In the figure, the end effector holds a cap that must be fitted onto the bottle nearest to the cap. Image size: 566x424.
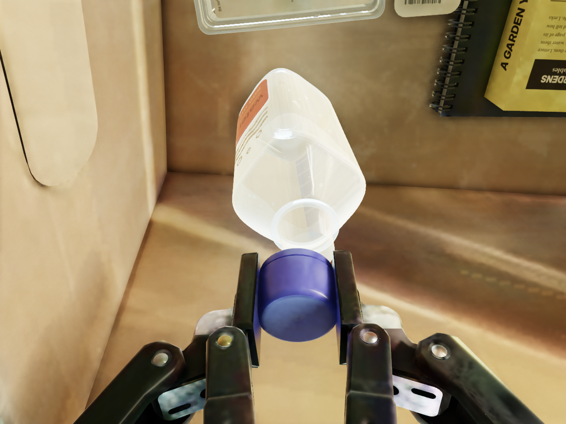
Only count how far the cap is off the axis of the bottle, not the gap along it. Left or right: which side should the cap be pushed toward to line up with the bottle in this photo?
right

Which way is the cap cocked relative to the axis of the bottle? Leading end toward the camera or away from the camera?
Toward

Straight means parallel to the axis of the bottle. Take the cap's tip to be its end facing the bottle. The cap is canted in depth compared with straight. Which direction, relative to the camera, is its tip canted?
Toward the camera

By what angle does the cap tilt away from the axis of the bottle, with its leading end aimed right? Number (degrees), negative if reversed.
+5

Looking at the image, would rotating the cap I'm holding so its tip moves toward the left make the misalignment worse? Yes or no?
No

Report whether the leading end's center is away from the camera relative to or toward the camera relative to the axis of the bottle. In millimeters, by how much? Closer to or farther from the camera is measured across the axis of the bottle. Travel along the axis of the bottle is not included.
Toward, 8.8 mm

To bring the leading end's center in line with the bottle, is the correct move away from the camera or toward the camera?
Away
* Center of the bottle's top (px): (309, 252)
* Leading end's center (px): (296, 274)
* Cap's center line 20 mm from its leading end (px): (297, 315)
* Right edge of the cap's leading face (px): (334, 271)
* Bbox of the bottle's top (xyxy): [283, 232, 334, 272]
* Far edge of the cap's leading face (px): (301, 299)
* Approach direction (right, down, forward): [-0.06, -0.55, 0.83]
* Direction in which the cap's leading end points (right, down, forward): [0.01, -0.60, 0.80]
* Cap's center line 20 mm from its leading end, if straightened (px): (301, 313)
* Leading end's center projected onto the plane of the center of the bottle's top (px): (292, 239)
